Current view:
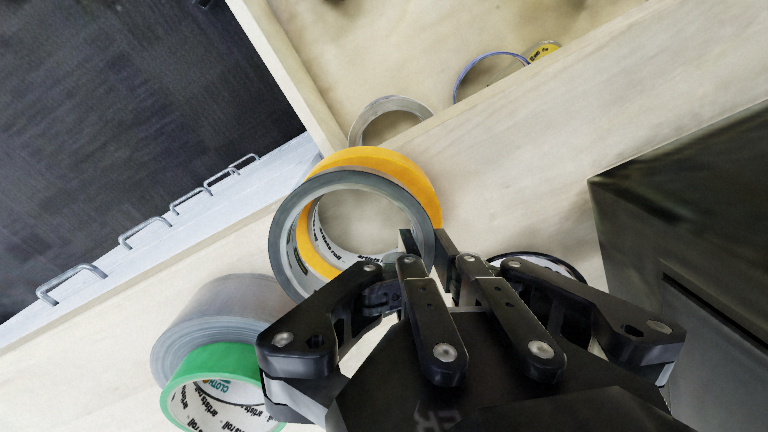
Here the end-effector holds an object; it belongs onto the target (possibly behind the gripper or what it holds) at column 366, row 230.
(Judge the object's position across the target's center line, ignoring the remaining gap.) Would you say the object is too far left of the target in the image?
Yes
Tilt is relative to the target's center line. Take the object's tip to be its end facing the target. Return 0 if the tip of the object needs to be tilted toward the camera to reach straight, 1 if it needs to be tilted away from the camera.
0
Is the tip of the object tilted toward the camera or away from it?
away
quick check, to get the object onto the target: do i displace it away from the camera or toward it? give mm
away from the camera, 2 mm
